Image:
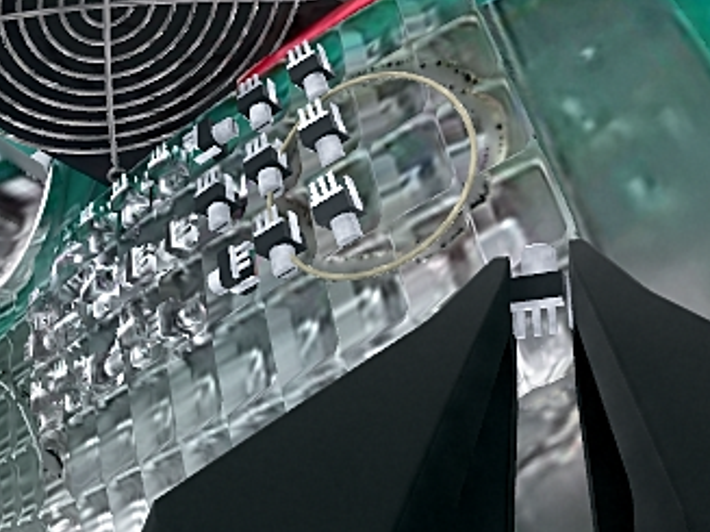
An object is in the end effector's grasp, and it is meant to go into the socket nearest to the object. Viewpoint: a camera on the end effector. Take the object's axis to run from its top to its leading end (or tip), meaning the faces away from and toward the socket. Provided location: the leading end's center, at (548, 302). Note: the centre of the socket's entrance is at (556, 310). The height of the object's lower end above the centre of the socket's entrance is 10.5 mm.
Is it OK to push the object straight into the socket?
Yes. It's lined up and straight, so guide it straight in.
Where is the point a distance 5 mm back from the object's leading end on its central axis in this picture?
(541, 295)
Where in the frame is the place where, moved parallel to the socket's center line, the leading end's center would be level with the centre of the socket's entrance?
(561, 316)
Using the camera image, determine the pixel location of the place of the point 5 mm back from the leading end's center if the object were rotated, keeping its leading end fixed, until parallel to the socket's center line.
(540, 295)
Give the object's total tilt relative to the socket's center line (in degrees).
1
